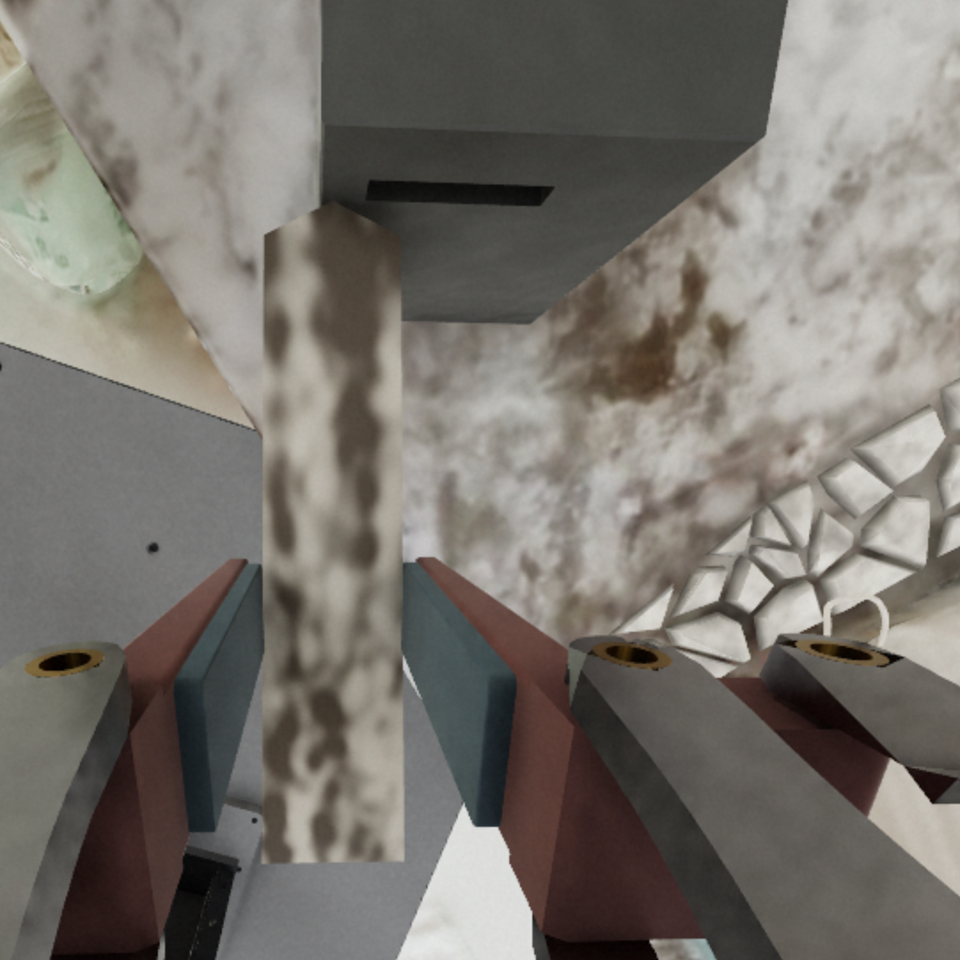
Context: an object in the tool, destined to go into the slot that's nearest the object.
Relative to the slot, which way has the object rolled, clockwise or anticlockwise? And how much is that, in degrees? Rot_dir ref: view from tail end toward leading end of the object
anticlockwise, 1 deg

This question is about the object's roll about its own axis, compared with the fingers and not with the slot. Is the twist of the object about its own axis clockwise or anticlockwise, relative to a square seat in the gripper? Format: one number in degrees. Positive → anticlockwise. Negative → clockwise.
0

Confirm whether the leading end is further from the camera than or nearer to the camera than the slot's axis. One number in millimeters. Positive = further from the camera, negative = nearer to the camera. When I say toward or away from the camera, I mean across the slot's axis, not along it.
+0.7

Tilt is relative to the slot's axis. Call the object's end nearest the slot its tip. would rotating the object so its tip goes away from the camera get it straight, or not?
yes

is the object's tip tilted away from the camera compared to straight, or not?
no

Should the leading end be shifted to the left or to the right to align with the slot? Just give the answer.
right

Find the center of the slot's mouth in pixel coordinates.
[458, 193]

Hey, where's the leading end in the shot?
[332, 202]

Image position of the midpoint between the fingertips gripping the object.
[332, 607]

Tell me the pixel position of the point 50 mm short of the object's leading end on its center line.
[332, 498]

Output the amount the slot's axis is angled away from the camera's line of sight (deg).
64 deg

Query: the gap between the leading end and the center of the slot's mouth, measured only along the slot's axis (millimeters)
0.2 mm

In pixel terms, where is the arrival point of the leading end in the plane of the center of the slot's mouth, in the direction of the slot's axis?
[332, 201]

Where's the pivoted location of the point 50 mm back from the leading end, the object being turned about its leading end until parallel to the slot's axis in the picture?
[329, 499]
